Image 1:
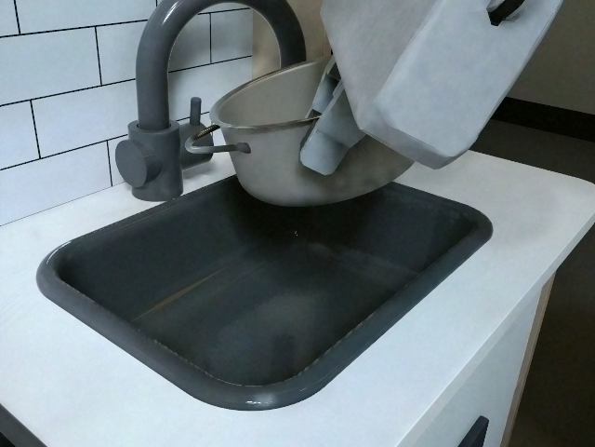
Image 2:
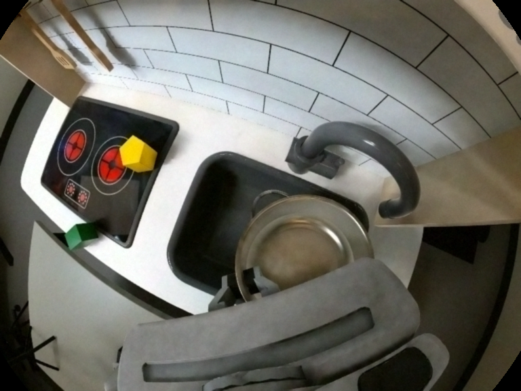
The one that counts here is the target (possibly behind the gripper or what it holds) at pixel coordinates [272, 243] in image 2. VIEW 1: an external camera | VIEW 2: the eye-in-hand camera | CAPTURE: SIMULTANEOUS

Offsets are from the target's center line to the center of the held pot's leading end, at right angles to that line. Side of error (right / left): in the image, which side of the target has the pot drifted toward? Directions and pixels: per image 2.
Right
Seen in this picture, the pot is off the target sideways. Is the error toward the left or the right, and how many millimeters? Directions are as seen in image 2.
Toward the right, 26.7 mm
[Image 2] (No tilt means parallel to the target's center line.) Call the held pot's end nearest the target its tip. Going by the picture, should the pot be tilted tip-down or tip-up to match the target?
tip-up
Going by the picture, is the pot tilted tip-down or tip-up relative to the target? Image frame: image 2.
tip-down
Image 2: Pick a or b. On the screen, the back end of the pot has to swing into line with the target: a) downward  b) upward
a
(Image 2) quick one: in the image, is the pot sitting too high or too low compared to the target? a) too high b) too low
b
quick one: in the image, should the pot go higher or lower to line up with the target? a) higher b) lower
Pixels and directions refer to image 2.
a
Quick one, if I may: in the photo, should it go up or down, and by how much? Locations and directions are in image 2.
Up, 22.7 mm
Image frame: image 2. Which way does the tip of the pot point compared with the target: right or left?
Right
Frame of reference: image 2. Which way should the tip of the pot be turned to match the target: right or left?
Left
